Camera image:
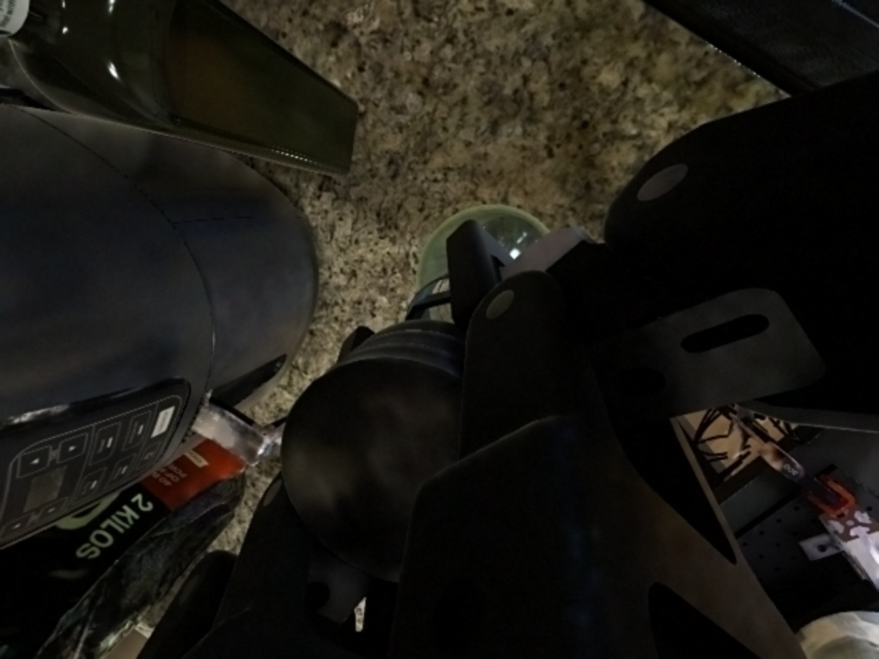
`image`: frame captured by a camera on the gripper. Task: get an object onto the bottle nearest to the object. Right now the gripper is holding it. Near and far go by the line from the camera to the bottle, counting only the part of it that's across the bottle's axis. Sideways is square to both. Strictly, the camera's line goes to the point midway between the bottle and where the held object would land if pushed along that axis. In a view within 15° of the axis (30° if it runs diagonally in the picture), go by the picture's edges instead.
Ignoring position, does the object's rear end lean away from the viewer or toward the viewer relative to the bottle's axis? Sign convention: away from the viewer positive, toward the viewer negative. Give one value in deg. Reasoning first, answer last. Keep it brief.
If it were straight, the object would be seen about 29° from end-on
It's seen about 30° from end-on
Its rear end leans 30 - 29 = 1° away from the viewer, so its leading end points toward the viewer
So: 1
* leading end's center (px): (431, 410)
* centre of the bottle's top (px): (444, 347)
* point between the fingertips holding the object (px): (438, 312)
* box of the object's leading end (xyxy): [342, 318, 528, 492]
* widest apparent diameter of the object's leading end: 191 px
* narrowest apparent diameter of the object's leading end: 167 px
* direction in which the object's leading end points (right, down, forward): [0.20, -0.27, 0.94]
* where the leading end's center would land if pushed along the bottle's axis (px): (463, 348)
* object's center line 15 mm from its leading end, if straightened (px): (403, 465)
